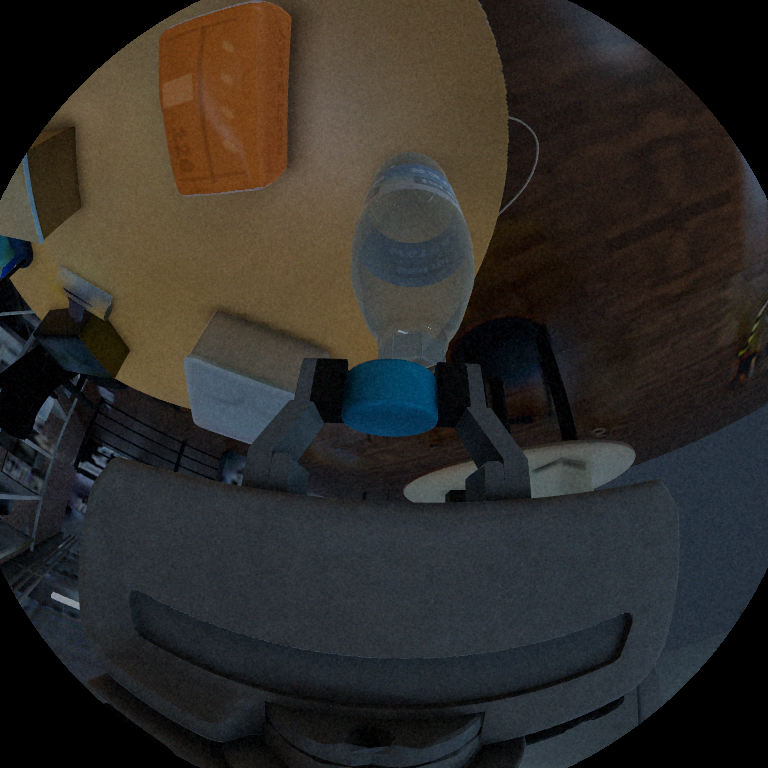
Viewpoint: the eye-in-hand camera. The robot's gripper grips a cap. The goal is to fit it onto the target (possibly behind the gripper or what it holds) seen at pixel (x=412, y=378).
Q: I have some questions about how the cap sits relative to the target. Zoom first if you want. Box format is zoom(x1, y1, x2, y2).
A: zoom(330, 290, 510, 470)
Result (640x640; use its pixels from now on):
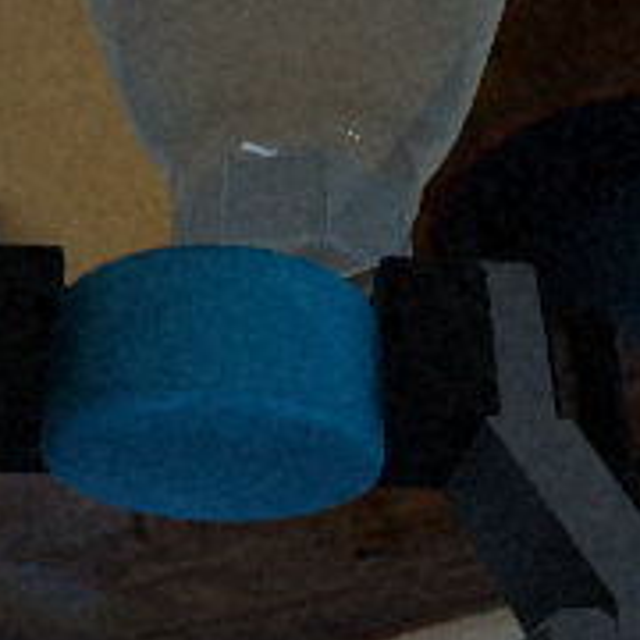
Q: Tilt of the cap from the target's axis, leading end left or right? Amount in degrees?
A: 0°
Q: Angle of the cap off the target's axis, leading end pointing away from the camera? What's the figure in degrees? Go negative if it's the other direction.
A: -7
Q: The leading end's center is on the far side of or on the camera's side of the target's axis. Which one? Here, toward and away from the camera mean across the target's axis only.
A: Camera's side
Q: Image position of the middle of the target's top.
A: (293, 314)
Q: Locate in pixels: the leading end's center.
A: (217, 325)
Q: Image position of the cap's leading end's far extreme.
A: (219, 392)
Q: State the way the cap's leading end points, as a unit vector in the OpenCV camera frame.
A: [0.05, -0.89, 0.46]
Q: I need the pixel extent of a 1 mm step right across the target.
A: 10.1
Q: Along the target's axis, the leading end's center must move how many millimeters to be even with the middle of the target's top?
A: 3 mm
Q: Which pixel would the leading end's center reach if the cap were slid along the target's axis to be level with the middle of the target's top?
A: (218, 298)
